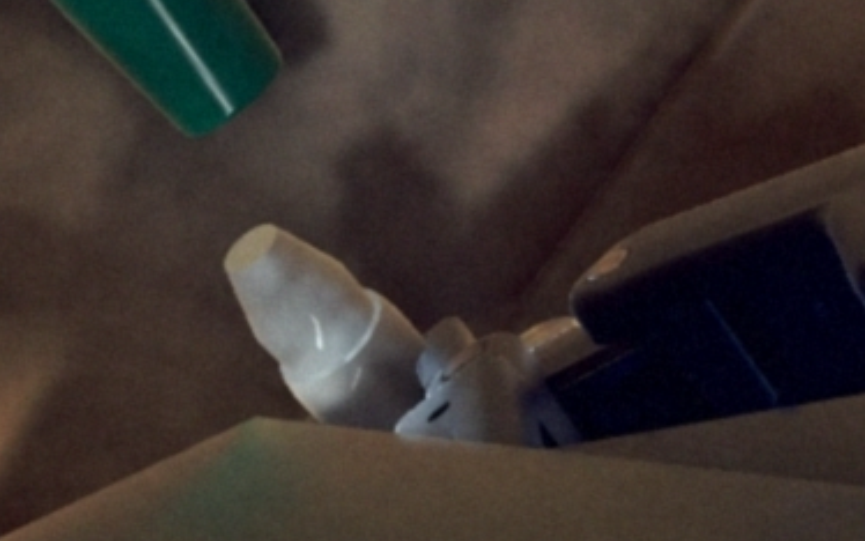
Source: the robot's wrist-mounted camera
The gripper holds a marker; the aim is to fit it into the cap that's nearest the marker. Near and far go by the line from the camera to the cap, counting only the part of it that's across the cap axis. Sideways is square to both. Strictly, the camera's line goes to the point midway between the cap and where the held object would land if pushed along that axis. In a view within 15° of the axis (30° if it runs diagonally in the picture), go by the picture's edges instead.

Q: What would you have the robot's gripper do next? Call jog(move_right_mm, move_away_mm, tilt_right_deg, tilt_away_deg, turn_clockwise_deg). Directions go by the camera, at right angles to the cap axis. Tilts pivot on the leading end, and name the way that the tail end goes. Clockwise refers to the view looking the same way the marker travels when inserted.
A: jog(10.8, 15.4, -1, -5, 0)
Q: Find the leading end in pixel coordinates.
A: [250, 247]
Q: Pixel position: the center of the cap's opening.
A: [234, 96]
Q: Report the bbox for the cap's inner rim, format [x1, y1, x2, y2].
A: [189, 59, 279, 134]
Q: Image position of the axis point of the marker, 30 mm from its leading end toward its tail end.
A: [387, 396]
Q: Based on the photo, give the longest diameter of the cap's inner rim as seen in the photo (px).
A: 113 px
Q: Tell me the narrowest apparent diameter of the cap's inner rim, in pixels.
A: 28 px
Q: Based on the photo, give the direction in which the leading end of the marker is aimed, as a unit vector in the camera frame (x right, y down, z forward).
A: [-0.52, -0.63, -0.58]
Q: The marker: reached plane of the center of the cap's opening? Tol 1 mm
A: no
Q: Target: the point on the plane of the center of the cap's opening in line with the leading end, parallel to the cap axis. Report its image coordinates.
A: [187, 177]
